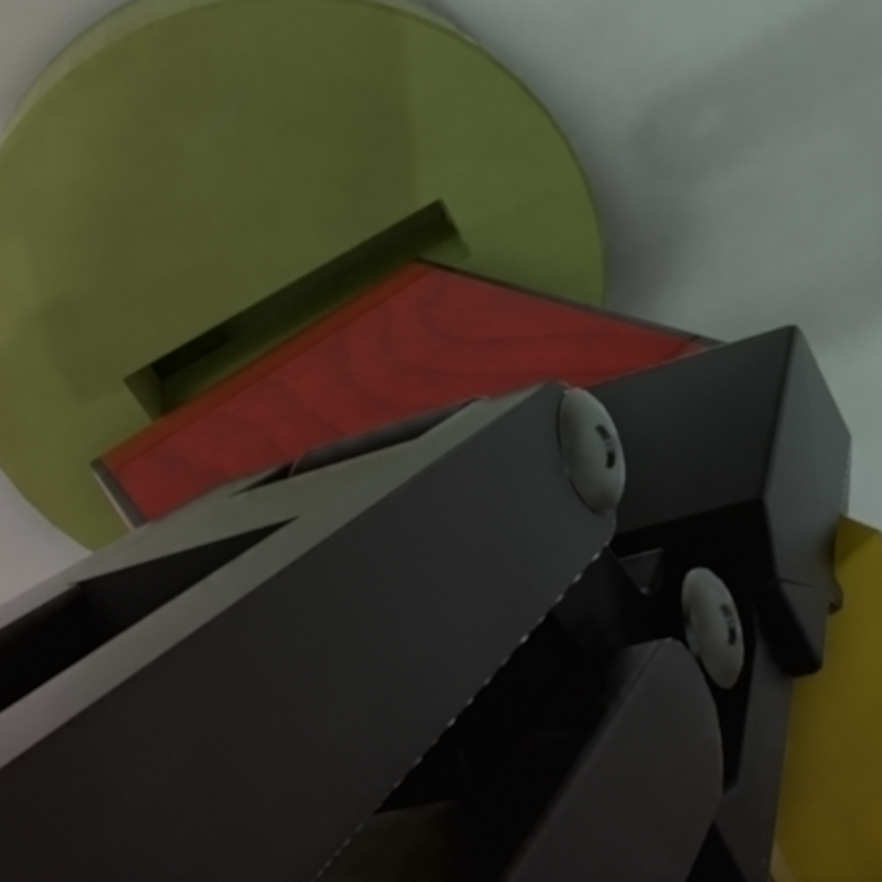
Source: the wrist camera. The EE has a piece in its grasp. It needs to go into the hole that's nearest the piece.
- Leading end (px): [278, 382]
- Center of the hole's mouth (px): [302, 315]
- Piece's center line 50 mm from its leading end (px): [461, 498]
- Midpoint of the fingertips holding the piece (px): [767, 578]
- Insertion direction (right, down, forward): [-0.30, -0.28, 0.91]
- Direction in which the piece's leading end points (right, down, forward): [-0.49, -0.07, 0.87]
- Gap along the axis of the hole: 12.1 mm
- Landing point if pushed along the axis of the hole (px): [269, 341]
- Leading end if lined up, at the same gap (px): [313, 354]
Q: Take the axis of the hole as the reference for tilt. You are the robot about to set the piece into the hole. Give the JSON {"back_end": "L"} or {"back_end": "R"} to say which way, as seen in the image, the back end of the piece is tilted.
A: {"back_end": "R"}
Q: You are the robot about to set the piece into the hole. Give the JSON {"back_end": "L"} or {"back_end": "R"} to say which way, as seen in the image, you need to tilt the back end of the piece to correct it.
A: {"back_end": "L"}
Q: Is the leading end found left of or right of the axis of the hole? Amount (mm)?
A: Left, 4.5 mm
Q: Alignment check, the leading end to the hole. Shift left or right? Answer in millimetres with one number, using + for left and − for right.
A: -4.5
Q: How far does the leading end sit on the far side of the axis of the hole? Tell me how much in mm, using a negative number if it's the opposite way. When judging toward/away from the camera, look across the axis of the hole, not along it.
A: 2.2
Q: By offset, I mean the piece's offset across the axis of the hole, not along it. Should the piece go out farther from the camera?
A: No
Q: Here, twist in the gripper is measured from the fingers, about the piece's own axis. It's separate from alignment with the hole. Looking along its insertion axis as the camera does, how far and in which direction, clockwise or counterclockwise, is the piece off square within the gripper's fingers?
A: It's 2° clockwise off square in the fingers.
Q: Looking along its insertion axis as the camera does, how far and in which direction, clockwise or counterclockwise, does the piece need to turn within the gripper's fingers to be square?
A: It needs to turn 2° counterclockwise in the fingers.
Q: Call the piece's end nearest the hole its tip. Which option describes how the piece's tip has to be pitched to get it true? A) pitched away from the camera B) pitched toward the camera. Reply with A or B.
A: B
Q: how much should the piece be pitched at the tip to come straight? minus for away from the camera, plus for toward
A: +9°
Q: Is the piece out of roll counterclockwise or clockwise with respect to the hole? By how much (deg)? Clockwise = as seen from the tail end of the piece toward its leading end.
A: Clockwise, 3 degrees
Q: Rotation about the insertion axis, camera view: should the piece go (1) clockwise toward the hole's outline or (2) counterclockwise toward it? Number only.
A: 2
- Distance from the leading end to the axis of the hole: 5.0 mm
